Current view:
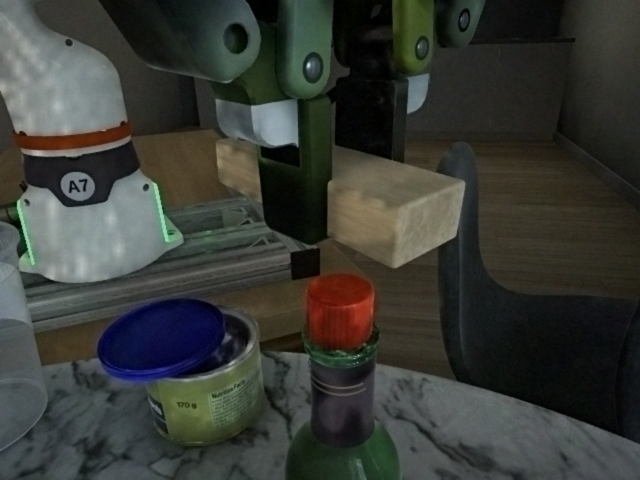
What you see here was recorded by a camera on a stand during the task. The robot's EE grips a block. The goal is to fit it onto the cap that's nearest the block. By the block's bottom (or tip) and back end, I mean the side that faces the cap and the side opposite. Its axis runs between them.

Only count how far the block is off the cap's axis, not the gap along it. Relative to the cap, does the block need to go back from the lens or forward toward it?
Back from the lens, 6.0 mm.
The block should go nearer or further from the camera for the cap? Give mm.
Further, 6.0 mm.
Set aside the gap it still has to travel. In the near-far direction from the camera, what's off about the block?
It's too near the camera.
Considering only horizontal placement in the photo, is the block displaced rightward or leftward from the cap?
It's displaced leftward.
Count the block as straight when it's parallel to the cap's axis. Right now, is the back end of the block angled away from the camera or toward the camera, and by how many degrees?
Toward the camera, 3 degrees
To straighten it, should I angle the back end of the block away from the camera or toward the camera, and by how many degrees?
Away from the camera, 3 degrees
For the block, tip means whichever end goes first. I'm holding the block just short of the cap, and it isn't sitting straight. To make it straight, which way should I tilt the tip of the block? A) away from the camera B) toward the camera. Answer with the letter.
B
